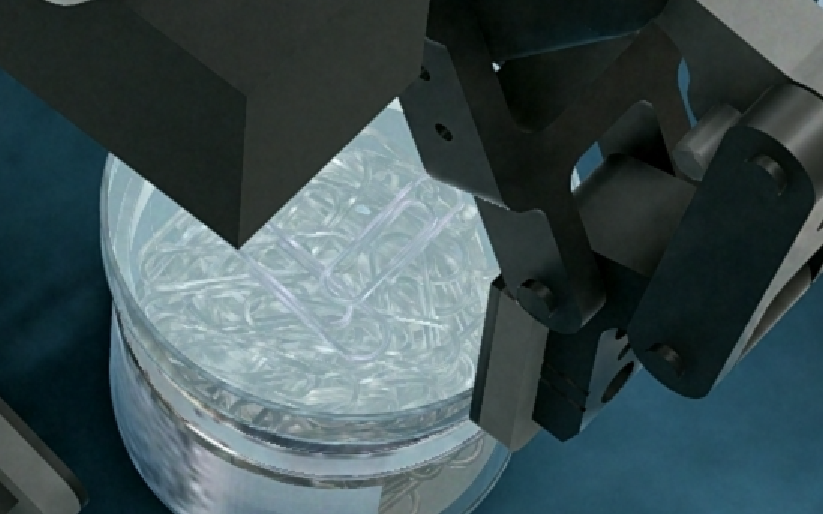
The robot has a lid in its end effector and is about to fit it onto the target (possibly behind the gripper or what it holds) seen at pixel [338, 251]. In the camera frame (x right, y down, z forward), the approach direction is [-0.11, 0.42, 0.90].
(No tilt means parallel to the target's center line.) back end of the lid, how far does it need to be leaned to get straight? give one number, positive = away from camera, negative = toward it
-6°
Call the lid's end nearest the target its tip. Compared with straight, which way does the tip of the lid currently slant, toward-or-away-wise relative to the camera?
Toward the camera
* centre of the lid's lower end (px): x=340, y=238
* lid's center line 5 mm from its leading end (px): x=343, y=217
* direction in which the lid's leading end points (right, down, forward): [-0.12, 0.52, 0.85]
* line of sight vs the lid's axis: 33°
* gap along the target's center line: 3.7 mm
